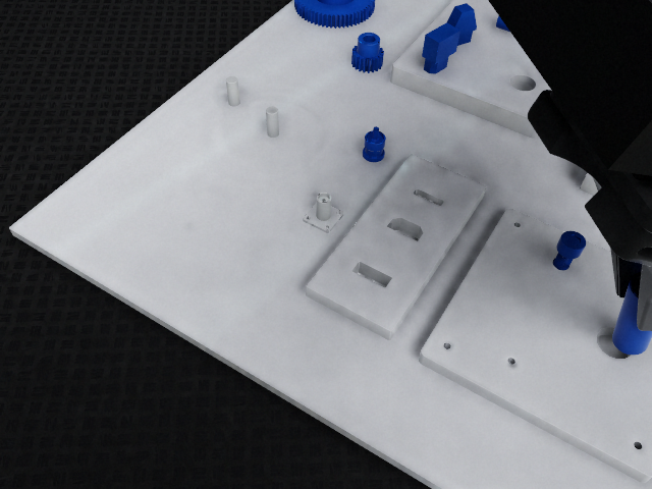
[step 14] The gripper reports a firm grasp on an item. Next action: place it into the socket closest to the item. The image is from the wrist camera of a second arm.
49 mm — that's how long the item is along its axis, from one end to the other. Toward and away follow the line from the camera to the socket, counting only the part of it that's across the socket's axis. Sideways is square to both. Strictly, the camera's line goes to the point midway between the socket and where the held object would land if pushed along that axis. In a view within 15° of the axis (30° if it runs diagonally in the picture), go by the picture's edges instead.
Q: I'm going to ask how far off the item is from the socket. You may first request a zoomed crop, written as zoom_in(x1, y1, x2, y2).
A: zoom_in(542, 300, 652, 410)
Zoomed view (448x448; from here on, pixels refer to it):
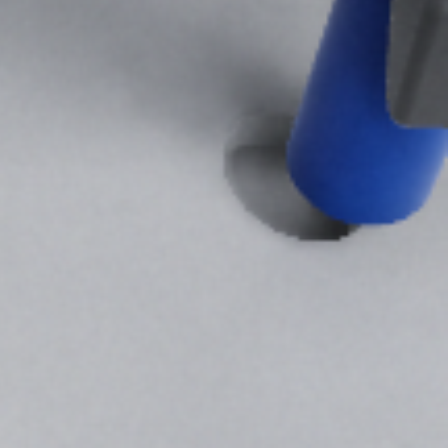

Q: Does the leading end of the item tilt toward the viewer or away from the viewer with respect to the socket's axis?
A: Away

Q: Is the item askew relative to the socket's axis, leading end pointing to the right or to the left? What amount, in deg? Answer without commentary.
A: Right, 7.5 deg

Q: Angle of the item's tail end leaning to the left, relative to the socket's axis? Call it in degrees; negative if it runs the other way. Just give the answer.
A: 7.5
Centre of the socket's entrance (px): (298, 175)
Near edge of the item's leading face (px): (324, 215)
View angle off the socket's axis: 38.8 deg
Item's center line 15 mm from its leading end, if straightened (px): (412, 96)
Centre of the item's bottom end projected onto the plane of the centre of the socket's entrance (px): (344, 185)
